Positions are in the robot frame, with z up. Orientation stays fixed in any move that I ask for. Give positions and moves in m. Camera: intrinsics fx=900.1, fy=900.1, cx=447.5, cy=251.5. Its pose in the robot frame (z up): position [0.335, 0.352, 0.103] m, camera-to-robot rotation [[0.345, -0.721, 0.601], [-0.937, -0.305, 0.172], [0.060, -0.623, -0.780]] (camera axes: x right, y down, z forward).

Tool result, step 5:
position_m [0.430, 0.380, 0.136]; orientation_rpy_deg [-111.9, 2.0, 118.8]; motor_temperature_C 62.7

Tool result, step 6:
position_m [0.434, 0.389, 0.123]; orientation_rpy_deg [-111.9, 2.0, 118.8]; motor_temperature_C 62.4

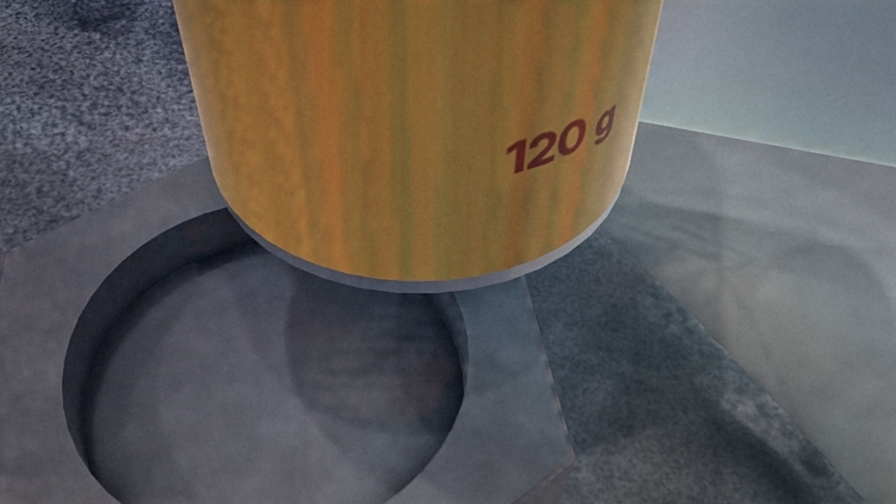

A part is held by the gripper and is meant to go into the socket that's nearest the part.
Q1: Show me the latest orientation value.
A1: [-111.9, 2.0, 118.8]
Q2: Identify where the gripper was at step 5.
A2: [0.430, 0.380, 0.136]
